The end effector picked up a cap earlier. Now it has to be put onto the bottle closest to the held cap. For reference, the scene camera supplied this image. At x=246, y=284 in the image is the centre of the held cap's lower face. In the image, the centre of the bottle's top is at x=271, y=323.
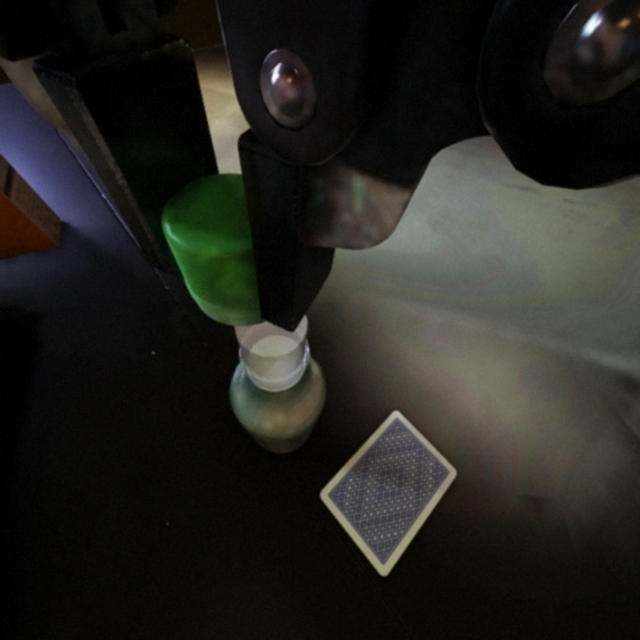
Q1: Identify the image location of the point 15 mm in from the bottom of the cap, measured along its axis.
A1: x=237, y=239
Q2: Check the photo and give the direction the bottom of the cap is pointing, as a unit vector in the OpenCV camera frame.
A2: [-0.09, 0.53, 0.84]
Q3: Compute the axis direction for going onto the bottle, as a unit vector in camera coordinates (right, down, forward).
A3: [-0.10, 0.48, 0.87]
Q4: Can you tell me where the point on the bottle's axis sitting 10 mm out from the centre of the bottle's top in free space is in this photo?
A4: x=269, y=305
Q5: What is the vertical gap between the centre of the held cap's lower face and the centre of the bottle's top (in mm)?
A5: 12.6
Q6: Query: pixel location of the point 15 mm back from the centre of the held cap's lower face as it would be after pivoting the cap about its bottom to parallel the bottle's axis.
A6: x=236, y=242
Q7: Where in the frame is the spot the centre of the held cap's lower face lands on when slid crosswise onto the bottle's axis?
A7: x=269, y=299
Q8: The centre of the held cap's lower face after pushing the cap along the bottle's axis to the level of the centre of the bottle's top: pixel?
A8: x=251, y=309
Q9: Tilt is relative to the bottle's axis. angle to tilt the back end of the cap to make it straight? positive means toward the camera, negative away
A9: +3°
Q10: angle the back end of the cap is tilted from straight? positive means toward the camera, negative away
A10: -3°
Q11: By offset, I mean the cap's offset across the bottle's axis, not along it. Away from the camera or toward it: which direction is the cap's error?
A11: Away from the camera.
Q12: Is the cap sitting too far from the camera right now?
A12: Yes
